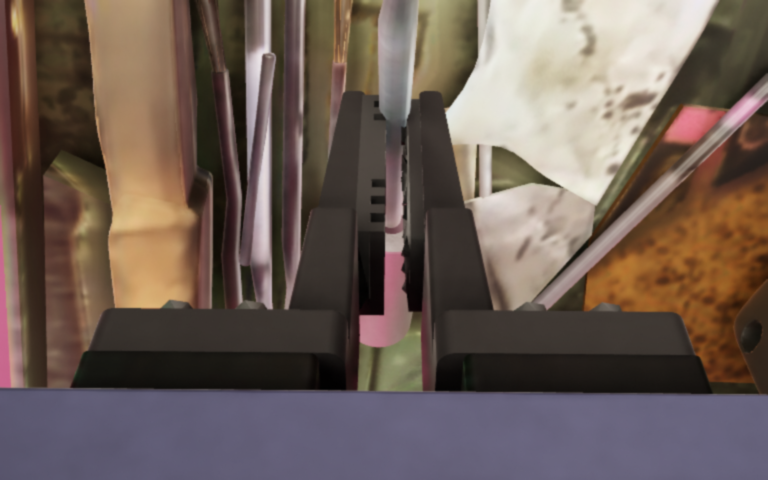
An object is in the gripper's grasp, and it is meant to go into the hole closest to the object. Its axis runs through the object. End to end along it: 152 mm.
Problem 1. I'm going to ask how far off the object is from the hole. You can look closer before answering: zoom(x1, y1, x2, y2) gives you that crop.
zoom(310, 120, 470, 280)
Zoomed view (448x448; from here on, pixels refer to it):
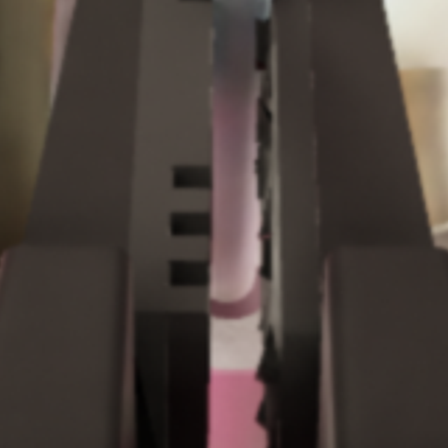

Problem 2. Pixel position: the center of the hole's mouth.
[226, 285]

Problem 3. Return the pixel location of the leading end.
[226, 275]

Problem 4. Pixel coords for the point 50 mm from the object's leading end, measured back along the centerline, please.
[229, 34]

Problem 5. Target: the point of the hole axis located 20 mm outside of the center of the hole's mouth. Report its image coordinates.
[249, 121]

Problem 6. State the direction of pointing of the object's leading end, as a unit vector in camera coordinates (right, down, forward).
[0.00, 0.28, 0.96]

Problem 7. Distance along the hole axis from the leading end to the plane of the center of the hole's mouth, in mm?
2.5 mm

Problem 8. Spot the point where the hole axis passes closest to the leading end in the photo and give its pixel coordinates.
[229, 266]

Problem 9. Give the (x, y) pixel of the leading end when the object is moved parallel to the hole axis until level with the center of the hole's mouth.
[223, 294]

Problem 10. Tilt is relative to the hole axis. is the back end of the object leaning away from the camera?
no

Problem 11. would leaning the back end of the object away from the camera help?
yes

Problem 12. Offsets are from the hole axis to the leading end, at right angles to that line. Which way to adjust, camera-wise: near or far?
Far.

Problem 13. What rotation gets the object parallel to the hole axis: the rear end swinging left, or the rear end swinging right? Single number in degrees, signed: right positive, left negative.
2

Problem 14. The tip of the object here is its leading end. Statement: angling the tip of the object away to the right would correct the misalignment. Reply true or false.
false
